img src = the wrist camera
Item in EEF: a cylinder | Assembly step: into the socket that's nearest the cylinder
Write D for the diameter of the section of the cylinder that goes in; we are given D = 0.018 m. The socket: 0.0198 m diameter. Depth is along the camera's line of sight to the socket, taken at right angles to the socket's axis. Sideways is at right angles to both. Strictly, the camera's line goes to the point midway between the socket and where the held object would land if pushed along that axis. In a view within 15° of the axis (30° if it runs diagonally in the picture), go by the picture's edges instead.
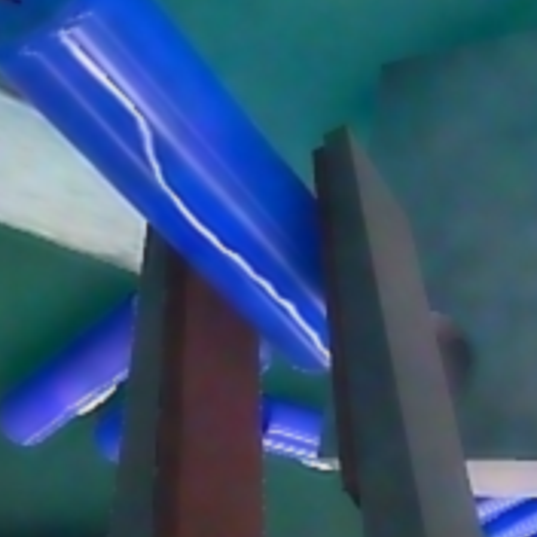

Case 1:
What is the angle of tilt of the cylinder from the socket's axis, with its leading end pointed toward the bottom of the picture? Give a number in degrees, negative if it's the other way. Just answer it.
11

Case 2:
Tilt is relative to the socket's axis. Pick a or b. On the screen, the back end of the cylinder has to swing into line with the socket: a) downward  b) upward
a

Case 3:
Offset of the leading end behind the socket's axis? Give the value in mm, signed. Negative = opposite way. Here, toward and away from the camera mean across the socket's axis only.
-2.4
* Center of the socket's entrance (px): [418, 367]
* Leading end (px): [335, 322]
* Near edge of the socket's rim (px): [462, 394]
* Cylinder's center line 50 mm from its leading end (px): [131, 95]
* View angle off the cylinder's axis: 45°
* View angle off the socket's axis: 36°
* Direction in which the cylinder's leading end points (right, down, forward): [0.46, 0.56, 0.69]
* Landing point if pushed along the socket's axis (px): [426, 378]
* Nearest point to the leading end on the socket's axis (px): [328, 311]
